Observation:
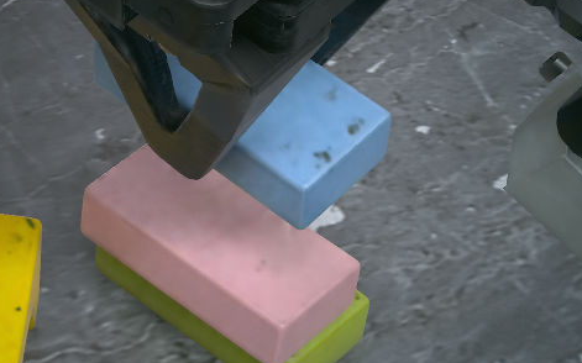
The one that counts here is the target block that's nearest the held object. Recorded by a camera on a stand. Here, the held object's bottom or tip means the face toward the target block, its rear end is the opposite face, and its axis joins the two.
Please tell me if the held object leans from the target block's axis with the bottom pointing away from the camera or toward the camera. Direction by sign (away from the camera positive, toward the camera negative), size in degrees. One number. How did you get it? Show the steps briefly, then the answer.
Bottom at [237, 120]
10 mm back along its center line: [239, 90]
If it were straight, that would be at [243, 86]
The difference has a component of 4.3 px toward the camera
At about 3.09 px/mm, that's 4.3 / 3.09 = 1.4 mm
Its rear end leans asin(1.4 / 10) = 8° that way, so its bottom points away from the camera
Answer: 8

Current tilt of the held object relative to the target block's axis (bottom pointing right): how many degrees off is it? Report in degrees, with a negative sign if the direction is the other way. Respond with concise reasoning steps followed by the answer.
Bottom at [237, 120]
10 mm back along its center line: [239, 90]
If it were straight, that would be at [243, 86]
The difference has a component of 2.6 px left
At about 4.66 px/mm, that's 2.6 / 4.66 = 0.6 mm
Its rear end leans asin(0.6 / 10) = 3° that way, so its bottom points right
Answer: 3

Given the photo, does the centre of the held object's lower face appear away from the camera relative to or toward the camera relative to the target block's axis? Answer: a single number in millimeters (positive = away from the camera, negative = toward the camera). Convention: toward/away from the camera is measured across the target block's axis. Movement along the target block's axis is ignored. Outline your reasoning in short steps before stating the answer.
Bottom at [237, 120], target block at [221, 224]
Gap along the axis ≈ 32.6 mm
Pushed straight on, it lands at [221, 223]
Its miss has a component of 0.4 px away from the camera
Scale that way ≈ 3.1 px/mm
Offset = 0.4 / 3.1 = 0.1 mm
Answer: 0.1
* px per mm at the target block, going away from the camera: 3.1
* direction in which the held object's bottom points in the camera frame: [-0.03, 0.60, 0.80]
